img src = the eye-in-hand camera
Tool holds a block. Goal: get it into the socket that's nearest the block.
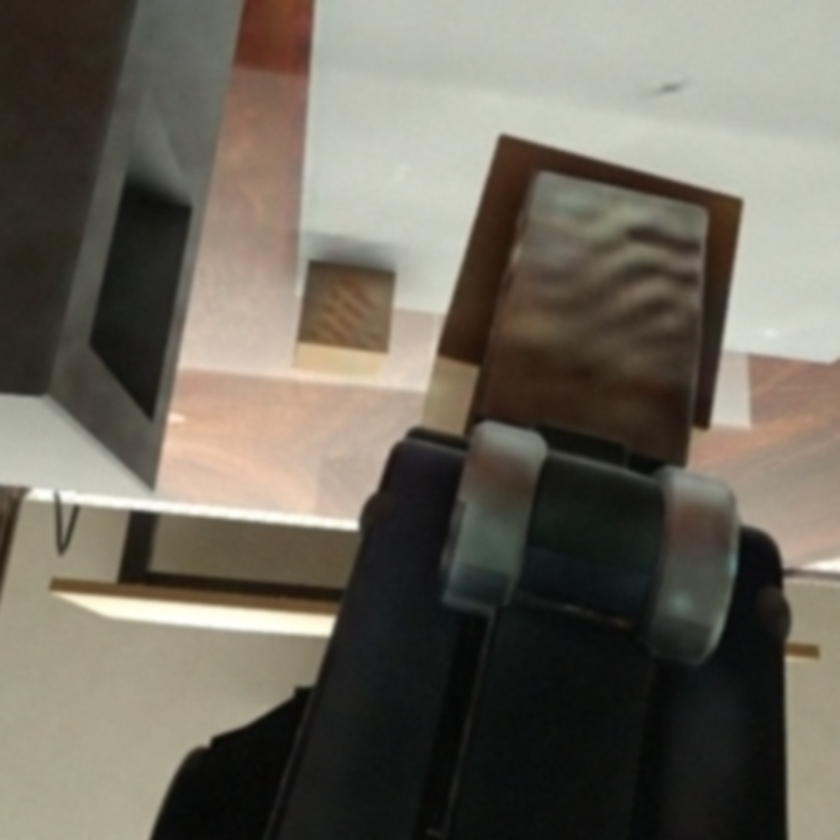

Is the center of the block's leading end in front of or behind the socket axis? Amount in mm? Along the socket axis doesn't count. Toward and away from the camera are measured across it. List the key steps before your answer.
Leading end at (456,293), socket at (149,264)
Gap along the axis ≈ 37.9 mm
Pushed straight in, it lands at (153,265)
Its miss has a component of 3.6 px away from the viewer
Scale that way ≈ 2.12 px/mm
Offset = 3.6 / 2.12 = 1.7 mm
Final answer: 1.7 mm behind

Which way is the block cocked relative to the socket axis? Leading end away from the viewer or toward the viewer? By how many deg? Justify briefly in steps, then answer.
Leading end at (456,293)
10 mm back along its center line: (533,314)
If it were straight, that would be at (535,300)
The difference has a component of 0.7 px toward the viewer
At about 0.99 px/mm, that's 0.7 / 0.99 = 0.7 mm
Its back end leans asin(0.7 / 10) = 4° that way, so its leading end points away from the viewer
Final answer: 4° away

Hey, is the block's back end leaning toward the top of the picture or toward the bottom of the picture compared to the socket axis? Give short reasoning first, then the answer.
Leading end at (456,293)
10 mm back along its center line: (533,314)
If it were straight, that would be at (535,300)
The difference has a component of 14.3 px toward the bottom of the picture
At about 7.98 px/mm, that's 14.3 / 7.98 = 1.8 mm
Its back end leans asin(1.8 / 10) = 10° that way, so its leading end points toward the top of the picture
Final answer: down

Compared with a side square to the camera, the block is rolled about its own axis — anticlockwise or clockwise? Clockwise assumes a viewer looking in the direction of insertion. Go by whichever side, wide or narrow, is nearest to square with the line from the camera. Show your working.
Across its leading end, its midline runs from (424,400) to (484,195)
Square to the camera, that would run from (424,407) to (488,178)
So it's rolled about 26° clockwise
Final answer: clockwise
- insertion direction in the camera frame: [-1.00, -0.09, -0.03]
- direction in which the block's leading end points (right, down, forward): [-0.96, -0.27, 0.04]
